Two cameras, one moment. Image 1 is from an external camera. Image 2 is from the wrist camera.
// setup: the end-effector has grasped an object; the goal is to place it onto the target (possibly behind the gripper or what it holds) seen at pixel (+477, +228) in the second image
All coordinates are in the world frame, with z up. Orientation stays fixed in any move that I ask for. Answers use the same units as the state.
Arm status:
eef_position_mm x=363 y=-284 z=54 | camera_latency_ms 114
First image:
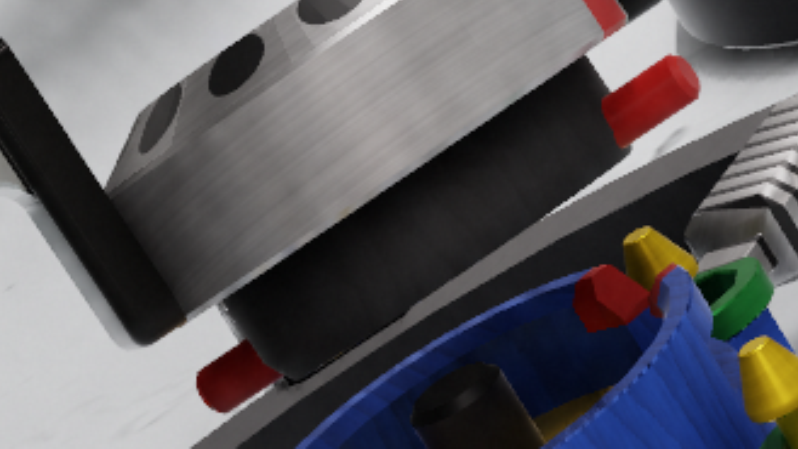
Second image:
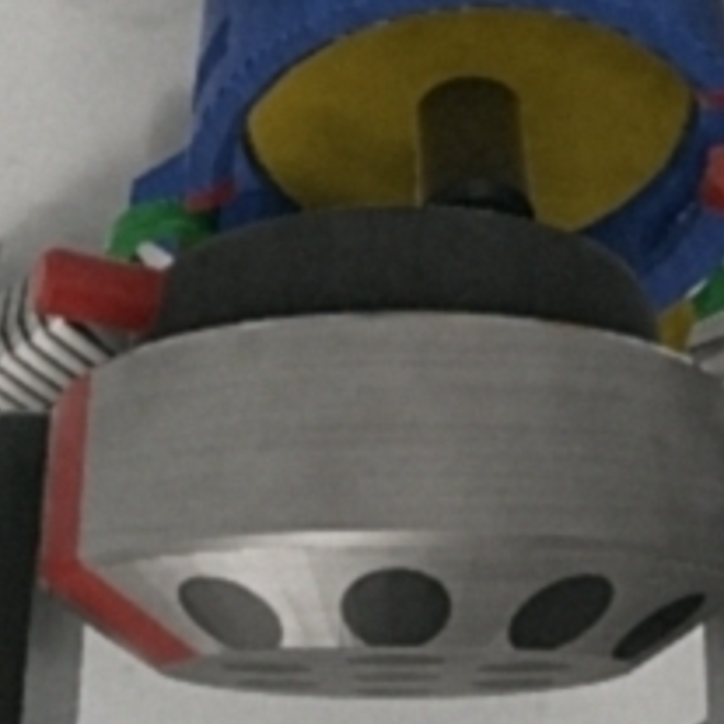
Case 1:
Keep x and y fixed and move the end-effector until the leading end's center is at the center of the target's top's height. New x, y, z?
x=363 y=-284 z=43
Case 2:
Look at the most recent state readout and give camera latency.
114 ms
